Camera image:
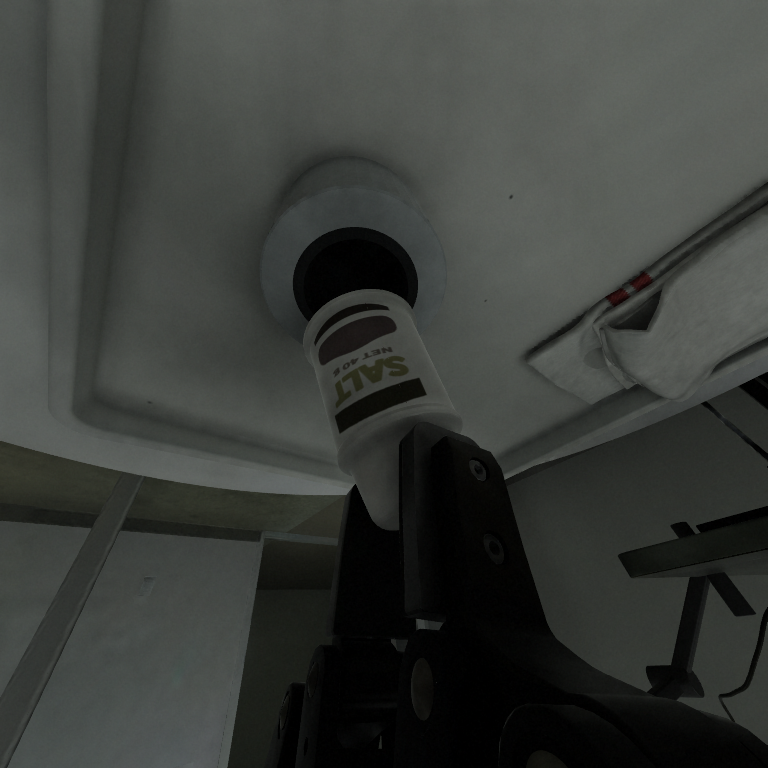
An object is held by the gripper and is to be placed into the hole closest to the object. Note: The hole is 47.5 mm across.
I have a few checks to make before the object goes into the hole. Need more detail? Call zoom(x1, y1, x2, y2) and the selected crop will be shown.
zoom(170, 160, 500, 490)
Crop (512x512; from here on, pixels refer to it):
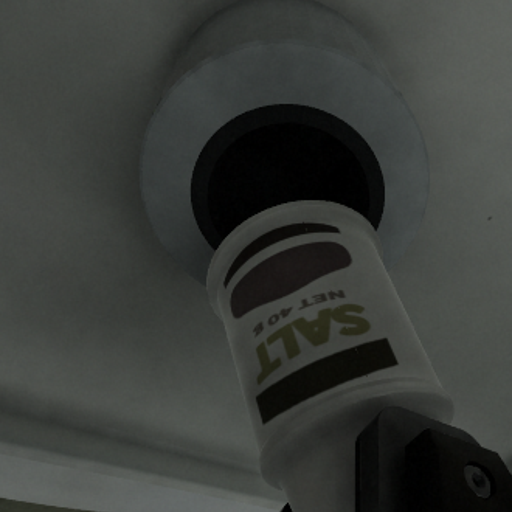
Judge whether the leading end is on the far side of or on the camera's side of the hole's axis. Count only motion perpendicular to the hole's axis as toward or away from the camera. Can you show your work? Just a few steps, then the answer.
Leading end at (297, 275), hole at (290, 207)
Gap along the axis ≈ 28.3 mm
Pushed straight in, it lands at (292, 217)
Its miss has a component of 10.2 px away from the camera
Scale that way ≈ 3.01 px/mm
Offset = 10.2 / 3.01 = 3.4 mm
Final answer: Far side
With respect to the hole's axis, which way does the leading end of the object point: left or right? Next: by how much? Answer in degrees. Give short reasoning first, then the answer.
Leading end at (297, 275)
30 mm back along its center line: (331, 368)
If it were straight, that would be at (303, 363)
The difference has a component of 27.9 px right
At about 4.59 px/mm, that's 27.9 / 4.59 = 6.1 mm
Its tail end leans asin(6.1 / 30) = 12° that way, so its leading end points left
Final answer: Left, 12°
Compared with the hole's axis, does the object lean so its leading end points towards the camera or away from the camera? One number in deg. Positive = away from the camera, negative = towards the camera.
-6
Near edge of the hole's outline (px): (284, 123)
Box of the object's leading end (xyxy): [206, 198, 380, 333]
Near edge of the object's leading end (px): (294, 199)
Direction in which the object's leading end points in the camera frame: [-0.30, -0.77, 0.56]
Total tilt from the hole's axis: 13°
